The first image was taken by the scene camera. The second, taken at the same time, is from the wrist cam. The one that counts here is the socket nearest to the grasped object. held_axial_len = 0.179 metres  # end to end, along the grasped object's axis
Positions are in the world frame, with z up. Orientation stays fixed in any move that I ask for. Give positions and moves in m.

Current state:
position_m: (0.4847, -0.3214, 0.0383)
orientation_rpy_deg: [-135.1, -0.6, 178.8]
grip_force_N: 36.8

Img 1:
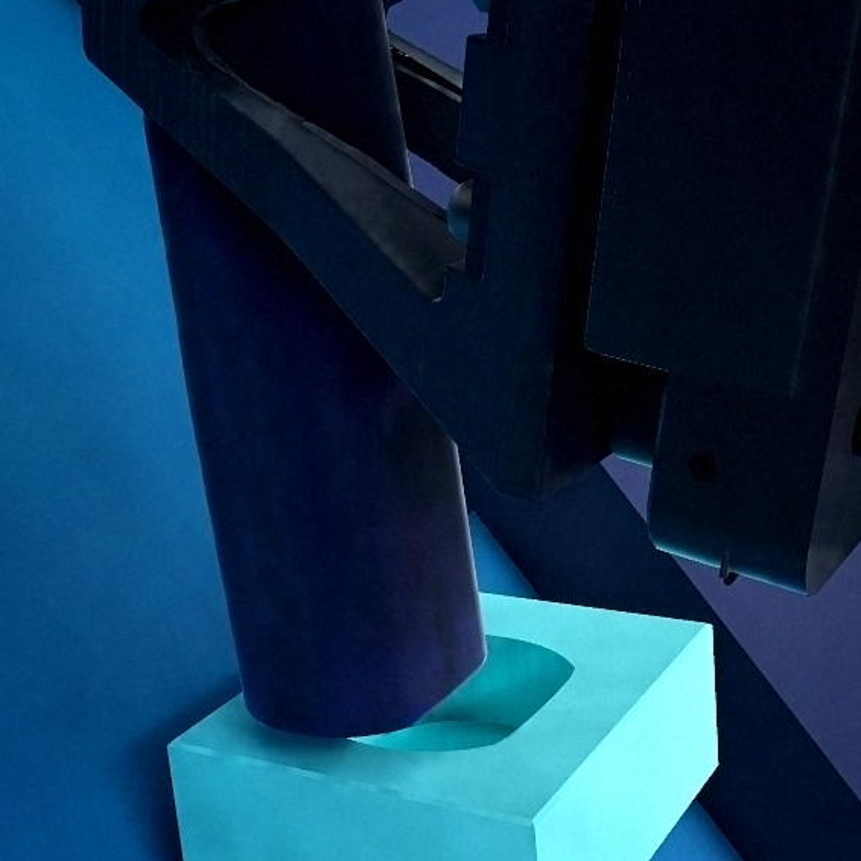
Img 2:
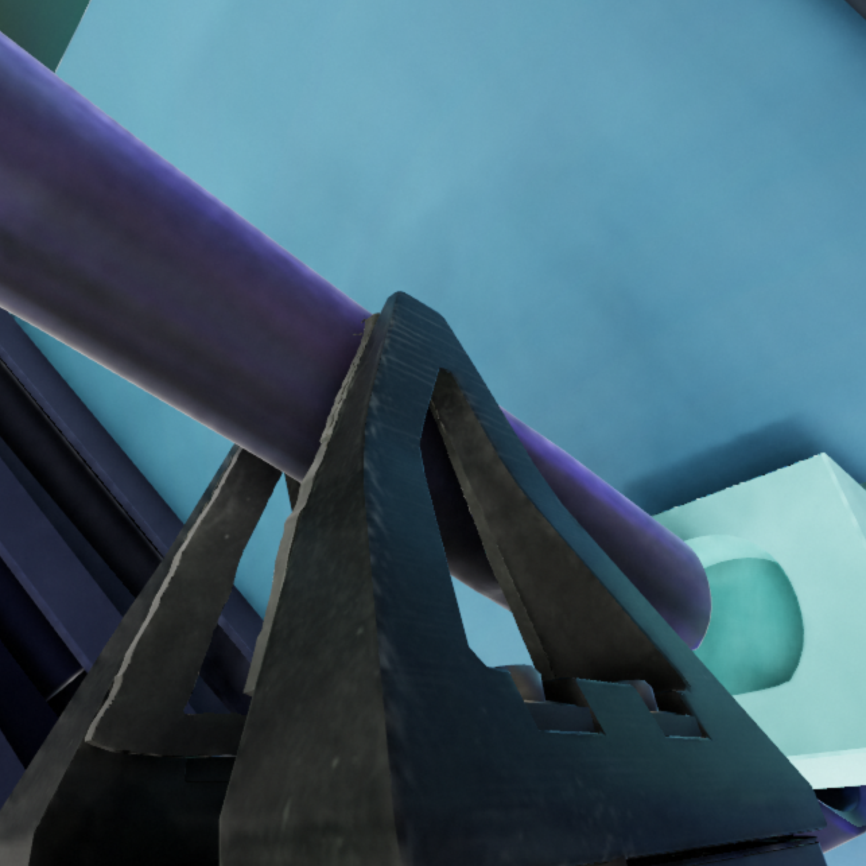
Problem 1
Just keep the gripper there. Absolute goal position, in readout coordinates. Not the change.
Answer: (0.4847, -0.3214, 0.0383)
